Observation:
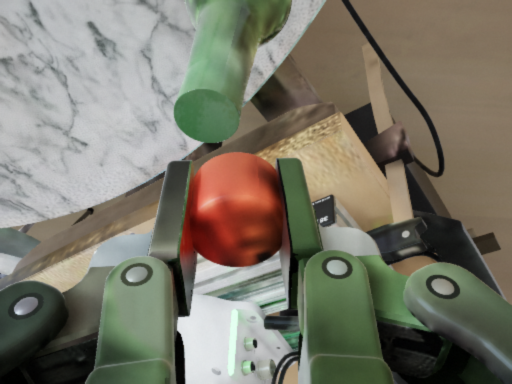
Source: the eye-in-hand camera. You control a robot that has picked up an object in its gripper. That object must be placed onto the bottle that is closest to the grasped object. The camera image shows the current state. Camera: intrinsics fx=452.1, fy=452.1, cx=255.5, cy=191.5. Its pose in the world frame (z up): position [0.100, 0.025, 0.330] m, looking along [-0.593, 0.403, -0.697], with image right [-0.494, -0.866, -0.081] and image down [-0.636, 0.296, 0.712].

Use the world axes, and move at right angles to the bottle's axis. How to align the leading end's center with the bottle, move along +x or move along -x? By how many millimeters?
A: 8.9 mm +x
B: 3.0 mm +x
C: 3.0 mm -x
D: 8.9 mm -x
A
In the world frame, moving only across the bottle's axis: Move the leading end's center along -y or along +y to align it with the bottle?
+y
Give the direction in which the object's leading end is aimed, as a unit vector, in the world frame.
[-0.04, 0.17, -0.98]
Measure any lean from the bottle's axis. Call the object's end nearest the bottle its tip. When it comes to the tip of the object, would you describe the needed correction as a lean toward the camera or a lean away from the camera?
Toward
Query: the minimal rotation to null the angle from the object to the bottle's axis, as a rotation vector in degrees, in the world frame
[-10, -3, 0]
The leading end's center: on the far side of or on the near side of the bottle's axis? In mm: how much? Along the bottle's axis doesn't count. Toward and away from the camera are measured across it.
Far side, 0.1 mm
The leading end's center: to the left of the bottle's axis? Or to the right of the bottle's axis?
Right
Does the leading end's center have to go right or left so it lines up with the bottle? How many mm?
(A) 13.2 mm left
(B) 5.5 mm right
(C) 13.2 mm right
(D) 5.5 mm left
A
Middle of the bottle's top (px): (206, 117)
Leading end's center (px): (237, 189)
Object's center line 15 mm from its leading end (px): (238, 226)
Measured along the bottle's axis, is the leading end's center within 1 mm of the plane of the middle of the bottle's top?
No
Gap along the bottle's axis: 28.2 mm
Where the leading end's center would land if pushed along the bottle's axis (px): (247, 126)
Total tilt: 10.4°
